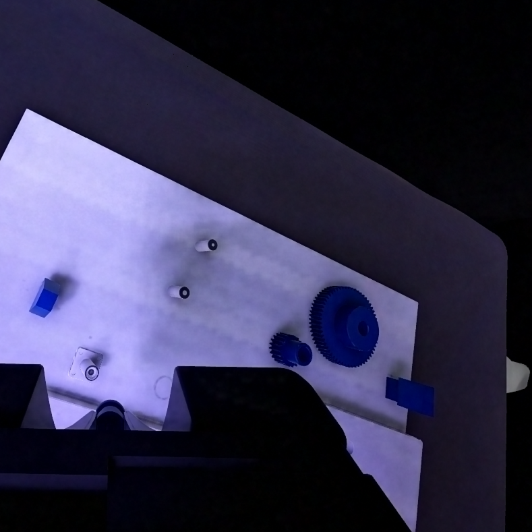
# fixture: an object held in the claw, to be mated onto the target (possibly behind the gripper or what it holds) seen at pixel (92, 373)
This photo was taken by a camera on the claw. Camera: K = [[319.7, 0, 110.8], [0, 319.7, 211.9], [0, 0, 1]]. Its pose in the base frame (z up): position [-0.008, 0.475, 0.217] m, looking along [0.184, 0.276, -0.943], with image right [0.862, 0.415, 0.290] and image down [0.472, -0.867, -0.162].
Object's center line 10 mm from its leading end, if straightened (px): [117, 426]
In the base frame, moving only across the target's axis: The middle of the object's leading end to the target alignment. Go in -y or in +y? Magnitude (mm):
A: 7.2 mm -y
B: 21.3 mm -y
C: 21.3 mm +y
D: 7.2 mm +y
D
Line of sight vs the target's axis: 21.6°
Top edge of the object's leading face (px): [110, 399]
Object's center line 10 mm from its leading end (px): [110, 425]
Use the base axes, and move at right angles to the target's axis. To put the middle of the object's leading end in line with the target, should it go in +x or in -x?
-x
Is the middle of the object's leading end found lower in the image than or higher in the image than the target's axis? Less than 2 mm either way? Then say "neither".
Lower
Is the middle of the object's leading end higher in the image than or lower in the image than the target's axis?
Lower
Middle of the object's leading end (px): [110, 416]
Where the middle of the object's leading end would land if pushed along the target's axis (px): [92, 388]
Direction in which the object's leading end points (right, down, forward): [-0.01, 0.24, 0.97]
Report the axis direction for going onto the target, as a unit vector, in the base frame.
[0.00, 0.00, -1.00]
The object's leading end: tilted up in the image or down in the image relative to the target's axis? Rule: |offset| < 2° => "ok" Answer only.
Down
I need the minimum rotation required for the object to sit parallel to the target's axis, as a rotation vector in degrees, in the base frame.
[-3, 17, 0]
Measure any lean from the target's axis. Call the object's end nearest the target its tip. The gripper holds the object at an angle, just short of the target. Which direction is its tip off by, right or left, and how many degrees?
Right, 16.5 degrees
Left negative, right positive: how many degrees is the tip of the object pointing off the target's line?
16.5°
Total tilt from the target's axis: 17.0°
